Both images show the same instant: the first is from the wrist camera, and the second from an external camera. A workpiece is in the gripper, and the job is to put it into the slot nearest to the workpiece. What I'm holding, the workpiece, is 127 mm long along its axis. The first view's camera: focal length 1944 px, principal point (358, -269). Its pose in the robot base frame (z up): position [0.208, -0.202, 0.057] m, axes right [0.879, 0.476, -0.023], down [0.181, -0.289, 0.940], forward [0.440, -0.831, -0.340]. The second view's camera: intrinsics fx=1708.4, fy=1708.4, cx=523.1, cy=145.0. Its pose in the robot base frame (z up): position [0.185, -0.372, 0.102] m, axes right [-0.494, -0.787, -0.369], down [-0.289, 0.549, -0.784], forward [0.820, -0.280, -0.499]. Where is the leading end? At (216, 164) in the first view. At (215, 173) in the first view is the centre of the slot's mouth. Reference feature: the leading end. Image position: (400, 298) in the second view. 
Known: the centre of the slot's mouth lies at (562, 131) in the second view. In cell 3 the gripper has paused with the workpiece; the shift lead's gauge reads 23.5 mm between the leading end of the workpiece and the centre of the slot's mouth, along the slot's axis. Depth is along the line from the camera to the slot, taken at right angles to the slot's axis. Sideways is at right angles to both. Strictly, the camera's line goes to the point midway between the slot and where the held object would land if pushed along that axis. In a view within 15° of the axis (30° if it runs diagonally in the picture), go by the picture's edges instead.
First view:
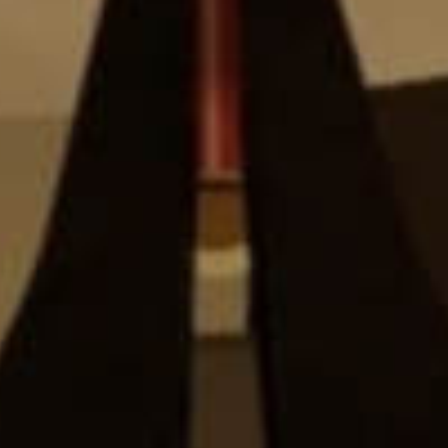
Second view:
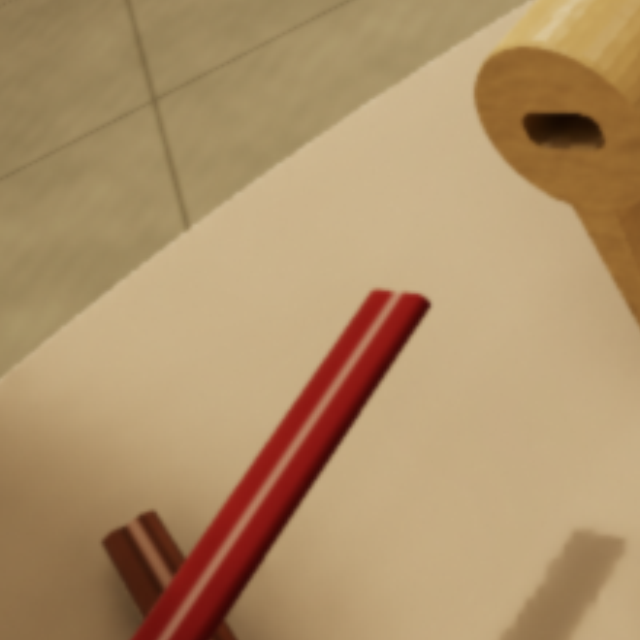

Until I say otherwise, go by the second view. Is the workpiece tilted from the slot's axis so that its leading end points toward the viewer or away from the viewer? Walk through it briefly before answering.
Leading end at (400, 298)
20 mm back along its center line: (258, 508)
If it were straight, that would be at (244, 489)
The difference has a component of 7.2 px away from the viewer
At about 5.51 px/mm, that's 7.2 / 5.51 = 1.3 mm
Its rear end leans asin(1.3 / 20) = 4° that way, so its leading end points toward the viewer
=> toward
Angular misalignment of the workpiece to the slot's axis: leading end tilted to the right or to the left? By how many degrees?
left, 5 degrees
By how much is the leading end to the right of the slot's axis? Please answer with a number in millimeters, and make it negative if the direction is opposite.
-1.7
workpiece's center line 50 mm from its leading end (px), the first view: (215, 24)
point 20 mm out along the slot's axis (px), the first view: (214, 150)
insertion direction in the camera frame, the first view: [-0.06, 0.34, 0.94]
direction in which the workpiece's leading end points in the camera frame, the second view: [0.47, -0.70, 0.54]
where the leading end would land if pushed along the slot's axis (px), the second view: (551, 113)
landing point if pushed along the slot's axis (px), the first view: (217, 190)
